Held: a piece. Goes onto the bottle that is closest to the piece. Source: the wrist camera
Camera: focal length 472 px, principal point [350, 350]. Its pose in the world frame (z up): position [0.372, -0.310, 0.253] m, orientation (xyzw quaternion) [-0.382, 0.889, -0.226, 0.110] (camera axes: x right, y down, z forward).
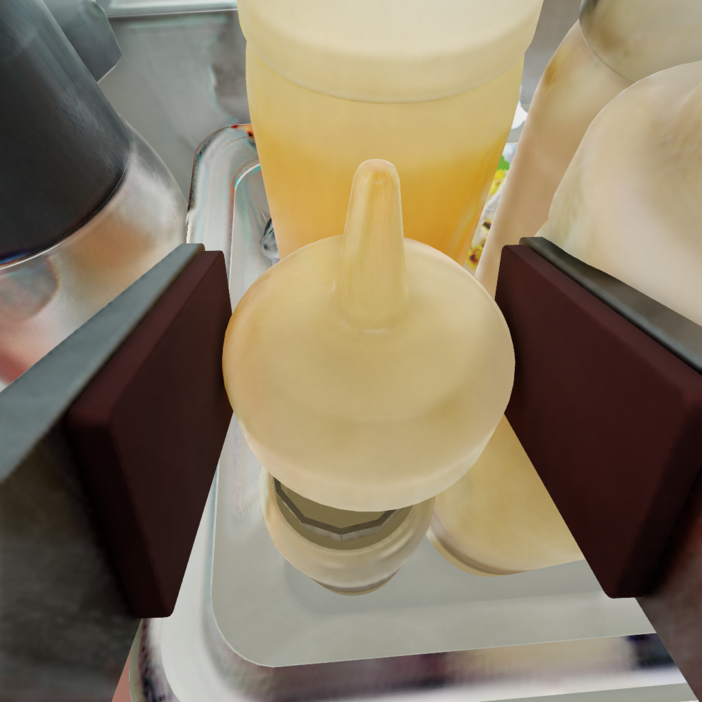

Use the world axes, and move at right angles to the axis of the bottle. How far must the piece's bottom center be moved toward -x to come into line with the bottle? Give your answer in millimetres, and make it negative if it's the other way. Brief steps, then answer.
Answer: Move to the right ≈ -5.1 mm, along [-0.64, -0.76, 0.00]
Move further from the camera ≈ 1.1 mm, along [0.76, -0.64, 0.00]
x: -5.1 × -0.64 + 1.1 × 0.76 = 4.1 mm
=> -4.1
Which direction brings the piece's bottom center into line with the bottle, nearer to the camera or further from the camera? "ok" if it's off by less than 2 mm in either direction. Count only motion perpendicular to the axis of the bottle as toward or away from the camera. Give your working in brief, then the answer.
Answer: Bottom at [365, 385], bottle at [343, 455]
Gap along the axis ≈ 43.1 mm
Pushed straight on, it lands at [364, 459]
Its miss has a component of 4.4 px nearer to the camera
Scale that way ≈ 3.98 px/mm
Offset = 4.4 / 3.98 = 1.1 mm
=> ok
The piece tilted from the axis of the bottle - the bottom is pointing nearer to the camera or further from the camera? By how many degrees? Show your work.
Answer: Bottom at [365, 385]
30 mm back along its center line: [372, 252]
If it were straight, that would be at [366, 271]
The difference has a component of 19.4 px further from the camera
At about 6.93 px/mm, that's 19.4 / 6.93 = 2.8 mm
Its tail end leans asin(2.8 / 30) = 5° that way, so its bottom points nearer to the camera
=> 5° nearer
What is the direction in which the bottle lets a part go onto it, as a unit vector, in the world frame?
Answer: [0.00, 0.00, -1.00]
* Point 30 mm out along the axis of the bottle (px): [338, 410]
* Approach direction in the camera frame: [0.02, 0.49, 0.87]
